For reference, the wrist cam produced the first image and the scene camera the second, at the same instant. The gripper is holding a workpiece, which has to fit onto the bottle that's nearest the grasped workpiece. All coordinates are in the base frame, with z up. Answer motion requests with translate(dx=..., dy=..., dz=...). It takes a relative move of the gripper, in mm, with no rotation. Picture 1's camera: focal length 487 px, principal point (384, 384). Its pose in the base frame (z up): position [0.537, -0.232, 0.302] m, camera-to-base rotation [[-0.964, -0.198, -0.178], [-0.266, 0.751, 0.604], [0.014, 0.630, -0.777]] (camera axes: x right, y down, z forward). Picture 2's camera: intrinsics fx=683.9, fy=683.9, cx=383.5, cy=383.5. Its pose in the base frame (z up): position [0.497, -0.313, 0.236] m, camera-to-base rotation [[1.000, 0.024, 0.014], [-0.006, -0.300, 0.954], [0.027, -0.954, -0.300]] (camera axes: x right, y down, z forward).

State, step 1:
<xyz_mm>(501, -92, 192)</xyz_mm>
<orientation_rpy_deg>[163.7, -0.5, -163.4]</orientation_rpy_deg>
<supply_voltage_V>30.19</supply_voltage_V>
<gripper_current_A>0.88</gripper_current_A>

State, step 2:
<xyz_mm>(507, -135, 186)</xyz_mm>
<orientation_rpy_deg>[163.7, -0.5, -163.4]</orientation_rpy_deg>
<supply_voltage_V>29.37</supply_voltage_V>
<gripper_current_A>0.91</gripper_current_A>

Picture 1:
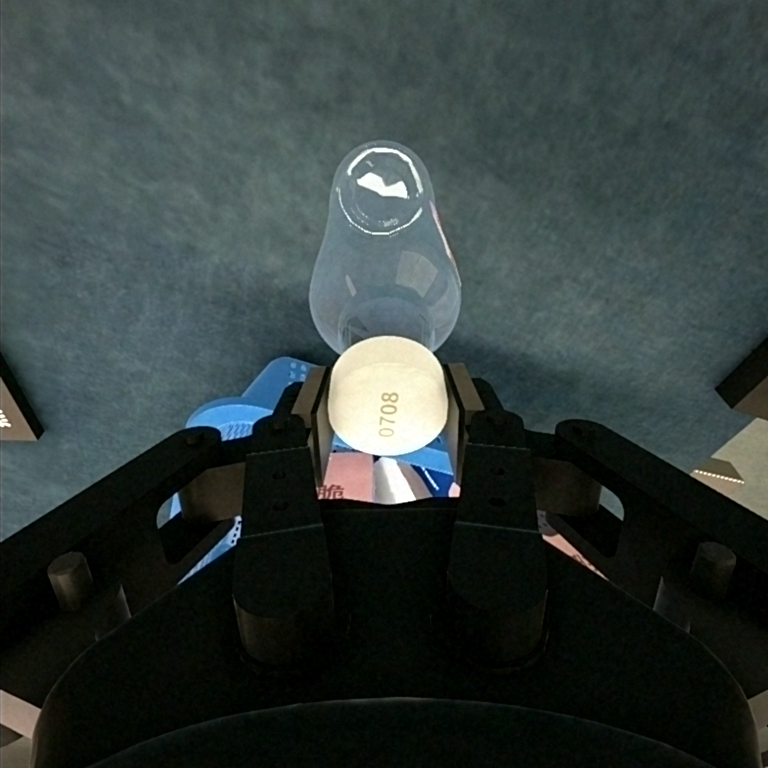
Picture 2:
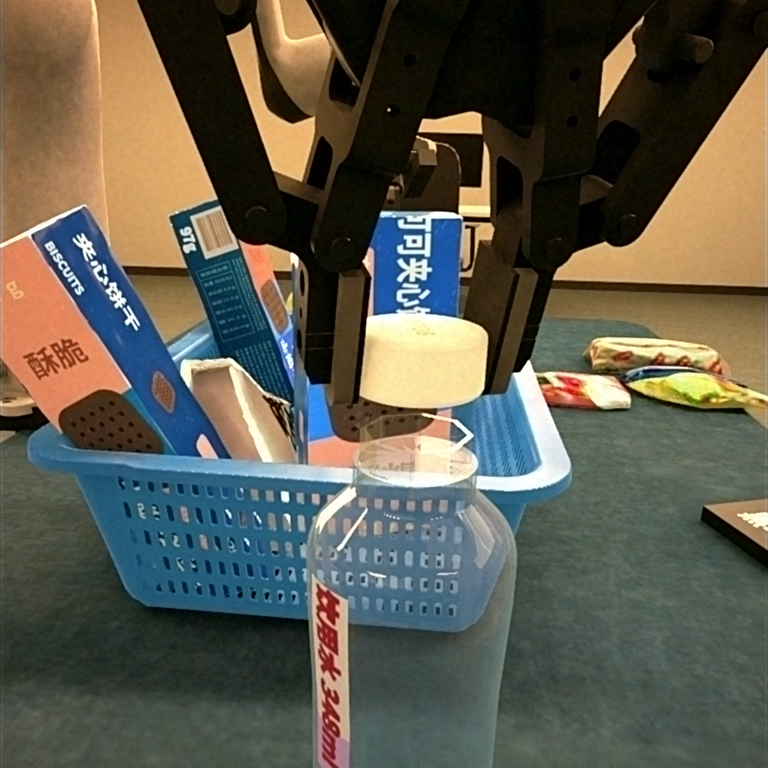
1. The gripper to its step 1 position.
translate(dx=-6, dy=43, dz=6)
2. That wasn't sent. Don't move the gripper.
translate(dx=0, dy=0, dz=0)
